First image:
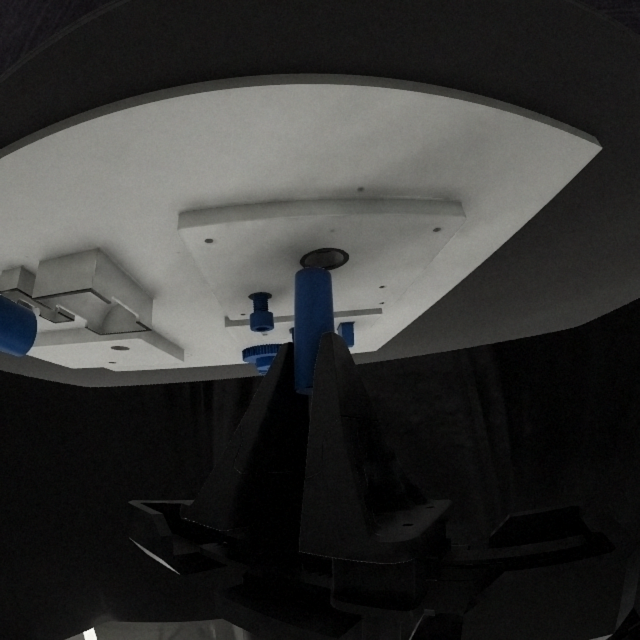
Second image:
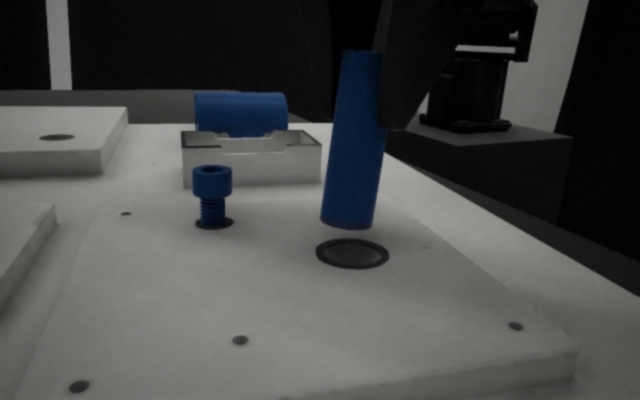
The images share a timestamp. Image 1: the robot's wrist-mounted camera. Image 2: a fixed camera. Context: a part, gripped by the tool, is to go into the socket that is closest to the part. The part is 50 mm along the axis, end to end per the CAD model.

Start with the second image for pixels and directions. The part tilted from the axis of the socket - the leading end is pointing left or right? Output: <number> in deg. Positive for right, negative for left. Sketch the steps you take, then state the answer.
Leading end at [345, 223]
30 mm back along its center line: [360, 124]
If it were straight, that would be at [351, 124]
The difference has a component of 8.4 px right
At about 3.49 px/mm, that's 8.4 / 3.49 = 2.4 mm
Its tail end leans asin(2.4 / 30) = 5° that way, so its leading end points left
So: -5
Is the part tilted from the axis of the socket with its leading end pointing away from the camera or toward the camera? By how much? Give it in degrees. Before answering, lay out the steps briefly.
If it were straight, the part would be seen about 69° from end-on
It's seen about 77° from end-on
Its tail end leans 77 - 69 = 8° away from the camera, so its leading end points toward the camera
So: Toward, 8°
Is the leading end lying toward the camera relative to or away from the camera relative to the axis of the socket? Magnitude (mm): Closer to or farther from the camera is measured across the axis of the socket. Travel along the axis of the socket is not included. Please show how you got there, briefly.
The second image: leading end at [345, 223], socket at [352, 252]
The first image: leading end at [313, 276], socket at [324, 260]
Let g be the gap along the axis, d the offset away from the second image's camera, and s the offset to the right in the second image
s ≈ -2.5 mm
In the second image it looks 8.6 mm out along the axis: 0.91 g + 0.41 d = 8.6
In the first image it looks -5.8 mm across the axis (right is positive): -0.87 d + 0.49 s = -5.8
Solving: g = 7.1 mm, d = 5.3 mm
So: Away, 5.3 mm
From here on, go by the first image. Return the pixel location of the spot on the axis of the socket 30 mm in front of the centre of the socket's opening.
[333, 325]
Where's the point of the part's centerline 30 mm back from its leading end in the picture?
[314, 341]
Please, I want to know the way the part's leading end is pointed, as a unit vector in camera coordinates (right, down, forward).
[-0.02, -0.92, 0.40]
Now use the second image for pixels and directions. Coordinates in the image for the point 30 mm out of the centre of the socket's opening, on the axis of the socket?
[358, 153]
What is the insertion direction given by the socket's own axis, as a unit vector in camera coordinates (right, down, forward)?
[-0.04, 0.95, 0.31]
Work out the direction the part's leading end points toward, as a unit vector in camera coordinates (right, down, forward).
[-0.13, 0.97, 0.19]
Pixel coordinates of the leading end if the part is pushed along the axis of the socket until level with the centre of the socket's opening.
[344, 245]
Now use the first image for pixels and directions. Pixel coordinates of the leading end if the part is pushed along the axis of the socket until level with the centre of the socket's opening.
[311, 261]
